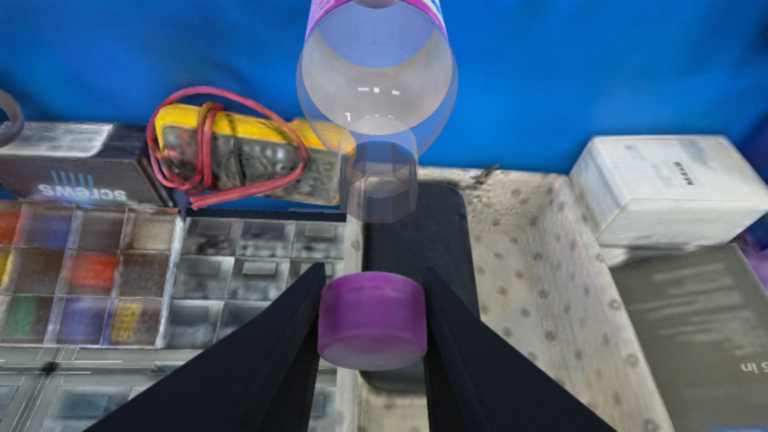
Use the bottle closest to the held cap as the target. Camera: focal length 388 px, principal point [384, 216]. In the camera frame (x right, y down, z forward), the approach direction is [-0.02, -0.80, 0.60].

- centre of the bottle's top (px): [378, 200]
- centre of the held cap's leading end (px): [372, 296]
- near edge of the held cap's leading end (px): [372, 270]
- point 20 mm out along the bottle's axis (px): [379, 258]
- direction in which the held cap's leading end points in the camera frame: [-0.01, -0.79, 0.61]
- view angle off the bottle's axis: 51°
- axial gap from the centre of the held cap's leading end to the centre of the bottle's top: 24.5 mm
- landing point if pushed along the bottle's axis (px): [372, 228]
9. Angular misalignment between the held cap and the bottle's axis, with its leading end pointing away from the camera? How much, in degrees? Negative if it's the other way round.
1
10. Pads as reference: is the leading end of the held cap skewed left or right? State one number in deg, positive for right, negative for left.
-2
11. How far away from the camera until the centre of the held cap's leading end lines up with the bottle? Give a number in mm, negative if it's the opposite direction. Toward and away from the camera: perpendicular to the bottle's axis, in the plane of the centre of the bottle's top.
-14.4
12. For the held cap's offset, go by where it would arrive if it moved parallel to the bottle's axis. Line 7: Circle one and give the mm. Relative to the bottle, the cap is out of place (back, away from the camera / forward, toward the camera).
Back, away from the camera, 14.4 mm
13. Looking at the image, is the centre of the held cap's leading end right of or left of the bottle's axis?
left
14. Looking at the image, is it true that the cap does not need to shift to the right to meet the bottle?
No
